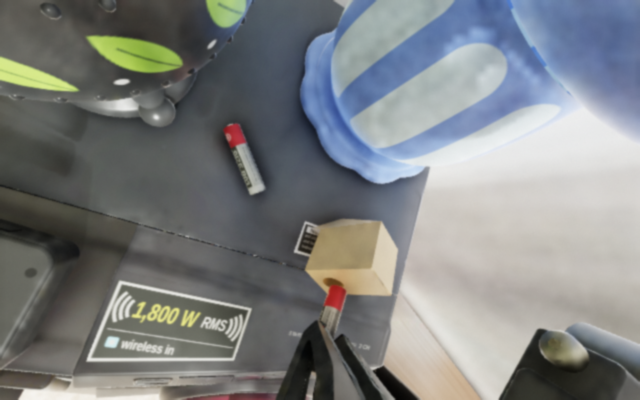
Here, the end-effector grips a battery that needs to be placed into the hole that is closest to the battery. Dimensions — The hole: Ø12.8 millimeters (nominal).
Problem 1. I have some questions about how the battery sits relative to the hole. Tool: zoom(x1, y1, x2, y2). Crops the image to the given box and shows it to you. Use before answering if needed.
zoom(290, 240, 390, 340)
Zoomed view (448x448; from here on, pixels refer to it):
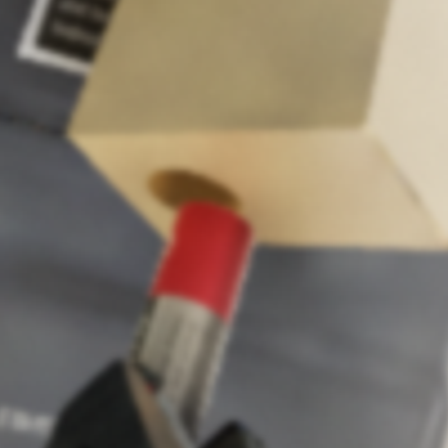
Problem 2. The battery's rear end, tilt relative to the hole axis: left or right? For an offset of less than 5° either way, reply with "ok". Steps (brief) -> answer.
Leading end at (219, 211)
20 mm back along its center line: (172, 366)
If it were straight, that would be at (175, 366)
The difference has a component of 3.8 px left
At about 8.65 px/mm, that's 3.8 / 8.65 = 0.4 mm
Its rear end leans asin(0.4 / 20) = 1° that way, so its leading end points right
Final answer: ok
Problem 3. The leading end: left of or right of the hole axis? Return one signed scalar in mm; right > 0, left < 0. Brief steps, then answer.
Leading end at (219, 211), hole at (194, 196)
Gap along the axis ≈ 0.6 mm
Pushed straight in, it lands at (221, 207)
Its miss has a component of 29.0 px right
Scale that way ≈ 7.89 px/mm
Offset = 29.0 / 7.89 = 3.7 mm
Final answer: 3.7
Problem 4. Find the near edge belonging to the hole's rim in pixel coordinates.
(200, 174)
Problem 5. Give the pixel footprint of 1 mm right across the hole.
7.9
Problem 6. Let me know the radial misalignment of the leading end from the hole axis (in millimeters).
3.7 mm
